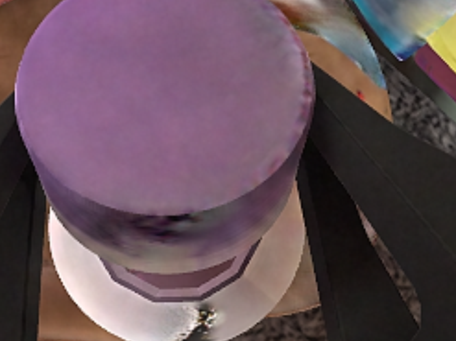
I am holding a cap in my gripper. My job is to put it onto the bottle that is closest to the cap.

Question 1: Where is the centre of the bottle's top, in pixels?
(175, 219)
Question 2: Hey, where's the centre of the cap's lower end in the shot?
(167, 150)
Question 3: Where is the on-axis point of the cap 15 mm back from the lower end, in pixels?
(165, 113)
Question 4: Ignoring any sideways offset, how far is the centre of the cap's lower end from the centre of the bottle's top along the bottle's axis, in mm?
Unclear from nearly end-on: about 25 to 41 mm. A look from the side would help.
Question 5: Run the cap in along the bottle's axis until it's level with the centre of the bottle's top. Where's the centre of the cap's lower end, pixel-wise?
(171, 170)
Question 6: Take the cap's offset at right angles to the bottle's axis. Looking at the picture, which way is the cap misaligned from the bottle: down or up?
Up
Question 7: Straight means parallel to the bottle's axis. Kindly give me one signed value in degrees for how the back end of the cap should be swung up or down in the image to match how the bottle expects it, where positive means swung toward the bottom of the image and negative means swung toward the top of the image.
+16°
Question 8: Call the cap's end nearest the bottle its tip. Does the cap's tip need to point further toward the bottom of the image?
No
